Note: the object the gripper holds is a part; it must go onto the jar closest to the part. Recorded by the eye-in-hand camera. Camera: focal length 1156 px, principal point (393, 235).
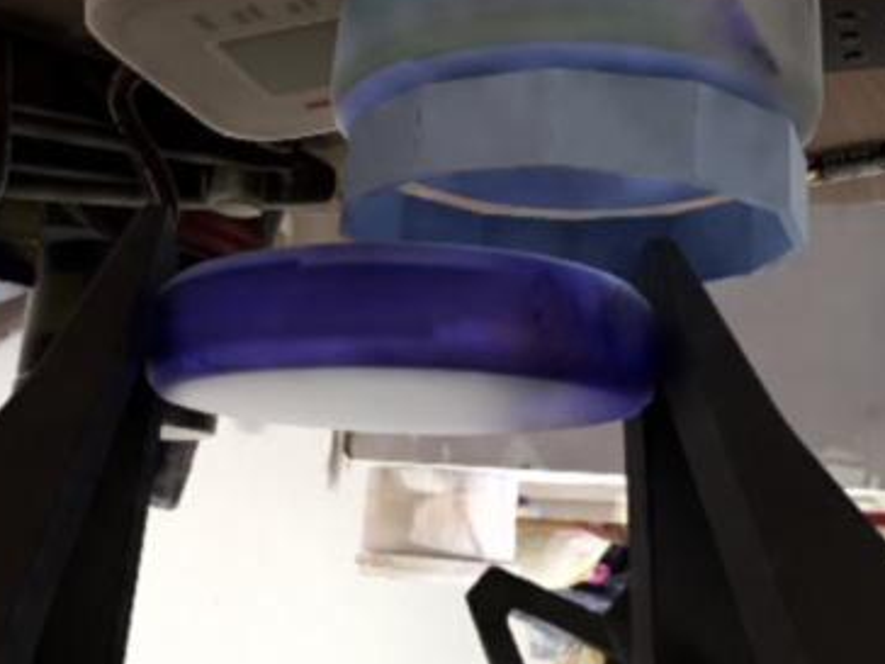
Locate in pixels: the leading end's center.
(407, 299)
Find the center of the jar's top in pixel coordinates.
(563, 240)
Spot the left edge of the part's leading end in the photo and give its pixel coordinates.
(174, 292)
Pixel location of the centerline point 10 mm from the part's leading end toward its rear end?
(404, 381)
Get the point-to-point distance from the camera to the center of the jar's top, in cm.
13.6 cm
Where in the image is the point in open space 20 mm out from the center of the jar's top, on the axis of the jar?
(555, 413)
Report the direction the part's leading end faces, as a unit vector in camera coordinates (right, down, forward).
[0.05, -0.96, 0.28]
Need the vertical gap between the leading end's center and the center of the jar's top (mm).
7
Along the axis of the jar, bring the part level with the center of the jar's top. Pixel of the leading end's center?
(412, 247)
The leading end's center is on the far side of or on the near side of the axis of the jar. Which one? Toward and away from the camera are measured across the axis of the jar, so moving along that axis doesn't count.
Far side
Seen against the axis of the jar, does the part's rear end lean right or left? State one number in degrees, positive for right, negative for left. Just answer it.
2.1
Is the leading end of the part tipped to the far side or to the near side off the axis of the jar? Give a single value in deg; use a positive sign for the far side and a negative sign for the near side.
1.1
